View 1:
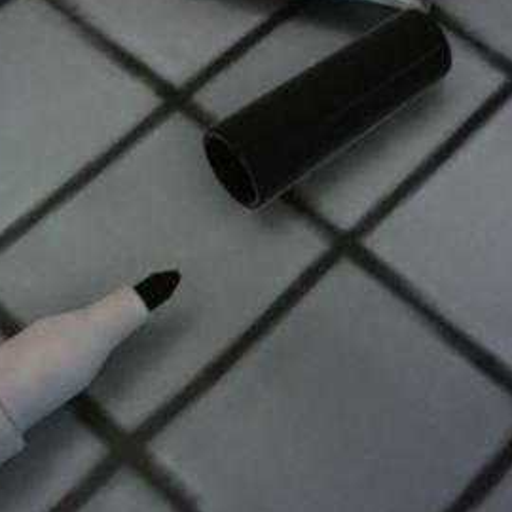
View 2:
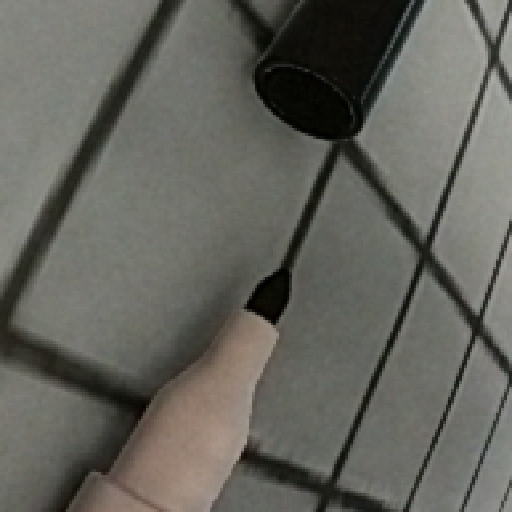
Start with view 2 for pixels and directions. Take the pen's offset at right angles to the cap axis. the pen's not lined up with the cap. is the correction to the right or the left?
to the left

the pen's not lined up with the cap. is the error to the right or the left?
to the right

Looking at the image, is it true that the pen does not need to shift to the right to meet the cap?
Yes

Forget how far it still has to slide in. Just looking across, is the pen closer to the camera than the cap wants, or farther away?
farther away

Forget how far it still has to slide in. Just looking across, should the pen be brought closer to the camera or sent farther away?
closer

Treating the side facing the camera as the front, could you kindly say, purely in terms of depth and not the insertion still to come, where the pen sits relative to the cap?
Behind it
